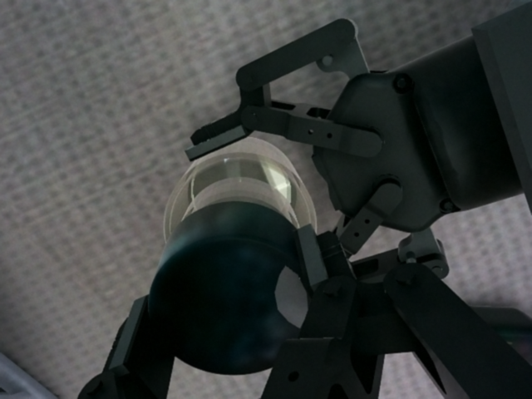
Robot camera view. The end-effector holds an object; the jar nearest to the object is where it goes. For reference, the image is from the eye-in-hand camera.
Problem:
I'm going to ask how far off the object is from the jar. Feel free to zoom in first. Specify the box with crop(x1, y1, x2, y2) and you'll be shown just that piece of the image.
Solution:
crop(90, 110, 360, 380)
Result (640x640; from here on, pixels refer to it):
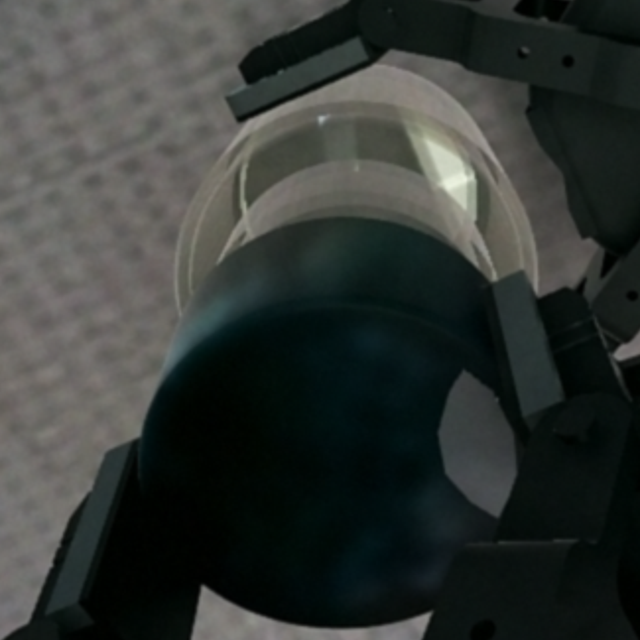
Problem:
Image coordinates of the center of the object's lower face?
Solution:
(347, 375)
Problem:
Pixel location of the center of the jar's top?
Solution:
(354, 343)
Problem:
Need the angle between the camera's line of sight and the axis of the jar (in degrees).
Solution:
22
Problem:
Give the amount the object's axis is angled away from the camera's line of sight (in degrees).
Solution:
33
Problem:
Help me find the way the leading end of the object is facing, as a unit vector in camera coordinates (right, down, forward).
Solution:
[-0.04, -0.40, 0.92]
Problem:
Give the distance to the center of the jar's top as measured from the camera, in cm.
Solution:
18.2 cm
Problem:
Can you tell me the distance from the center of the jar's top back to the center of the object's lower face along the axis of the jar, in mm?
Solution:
6.0
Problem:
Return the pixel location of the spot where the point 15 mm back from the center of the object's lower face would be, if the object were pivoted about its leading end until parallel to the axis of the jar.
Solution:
(344, 413)
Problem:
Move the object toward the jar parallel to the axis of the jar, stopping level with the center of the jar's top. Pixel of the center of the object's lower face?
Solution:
(348, 361)
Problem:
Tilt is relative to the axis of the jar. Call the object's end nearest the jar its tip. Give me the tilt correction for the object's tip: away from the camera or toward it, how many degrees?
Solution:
Away from the camera, 9°
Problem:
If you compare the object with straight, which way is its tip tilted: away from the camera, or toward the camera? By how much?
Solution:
Toward the camera, 9 degrees
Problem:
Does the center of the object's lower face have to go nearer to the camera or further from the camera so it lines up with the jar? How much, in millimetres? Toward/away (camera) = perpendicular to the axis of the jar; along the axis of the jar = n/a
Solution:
3.4 mm nearer
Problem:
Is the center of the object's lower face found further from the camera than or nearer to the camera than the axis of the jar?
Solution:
further
